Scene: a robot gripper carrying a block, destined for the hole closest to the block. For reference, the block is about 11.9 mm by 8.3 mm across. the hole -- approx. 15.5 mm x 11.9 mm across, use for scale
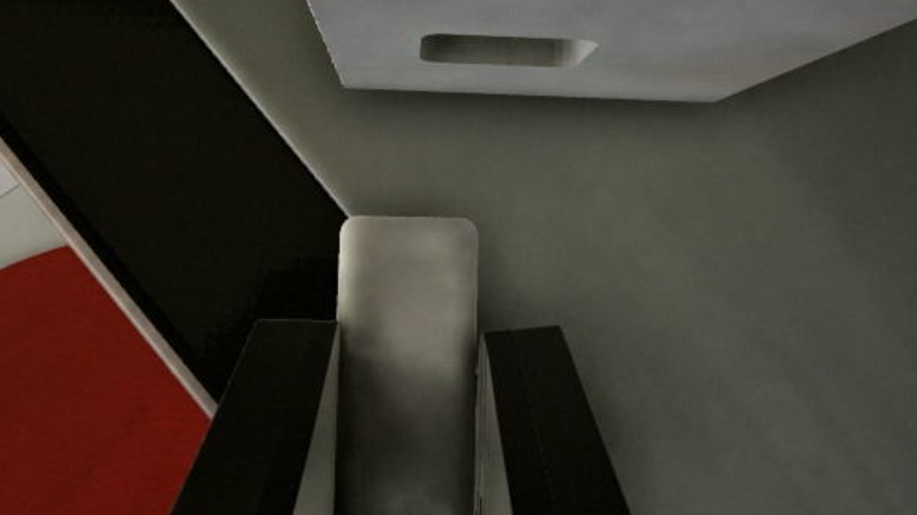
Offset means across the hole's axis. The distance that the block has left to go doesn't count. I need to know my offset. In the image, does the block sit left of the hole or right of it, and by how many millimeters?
Left of it, 8 mm
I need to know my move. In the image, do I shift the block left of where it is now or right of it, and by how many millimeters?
Right of it, 8 mm
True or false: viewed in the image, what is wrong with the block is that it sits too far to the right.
False
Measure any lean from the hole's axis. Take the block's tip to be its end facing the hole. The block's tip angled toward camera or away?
away
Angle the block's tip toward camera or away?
toward
